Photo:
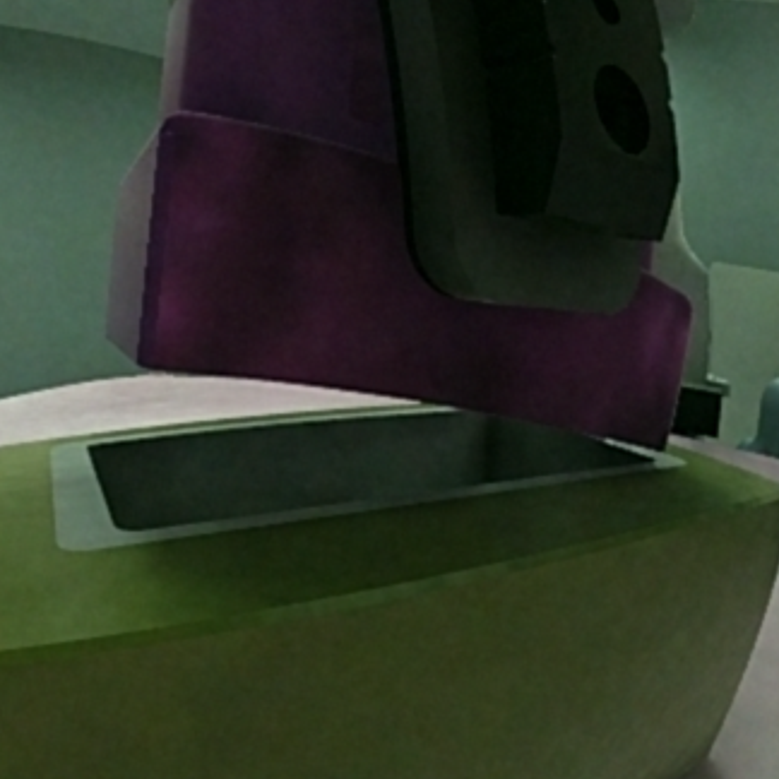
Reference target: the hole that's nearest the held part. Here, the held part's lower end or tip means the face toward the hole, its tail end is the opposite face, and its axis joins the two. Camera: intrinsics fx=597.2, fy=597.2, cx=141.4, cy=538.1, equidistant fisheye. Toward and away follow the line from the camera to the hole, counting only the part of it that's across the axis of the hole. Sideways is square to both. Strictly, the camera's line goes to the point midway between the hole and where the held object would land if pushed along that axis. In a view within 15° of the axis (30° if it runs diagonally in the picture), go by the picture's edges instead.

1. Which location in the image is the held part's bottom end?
[405, 383]
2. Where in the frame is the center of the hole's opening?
[382, 444]
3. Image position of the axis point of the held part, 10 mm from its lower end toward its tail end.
[420, 293]
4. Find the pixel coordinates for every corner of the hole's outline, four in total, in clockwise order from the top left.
[85, 444], [493, 408], [661, 460], [116, 534]
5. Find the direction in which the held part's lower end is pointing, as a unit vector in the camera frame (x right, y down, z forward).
[-0.09, 0.92, 0.39]
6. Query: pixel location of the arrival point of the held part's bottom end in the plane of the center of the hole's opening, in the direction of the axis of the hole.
[404, 452]
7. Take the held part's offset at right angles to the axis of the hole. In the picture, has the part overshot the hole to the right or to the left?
It has overshot to the right.
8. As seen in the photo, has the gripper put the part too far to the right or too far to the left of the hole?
It has put it too far to the right.
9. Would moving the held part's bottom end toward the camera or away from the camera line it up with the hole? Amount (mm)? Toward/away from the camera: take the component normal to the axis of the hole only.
away, 3.1 mm
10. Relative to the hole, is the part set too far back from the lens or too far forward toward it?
Too far forward toward the lens, 3.1 mm.
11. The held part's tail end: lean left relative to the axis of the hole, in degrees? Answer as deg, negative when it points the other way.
-10
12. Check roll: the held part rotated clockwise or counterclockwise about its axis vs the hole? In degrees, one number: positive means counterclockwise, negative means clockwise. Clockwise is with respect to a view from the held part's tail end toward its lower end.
-1
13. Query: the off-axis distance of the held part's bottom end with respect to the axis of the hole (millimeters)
4.0 mm
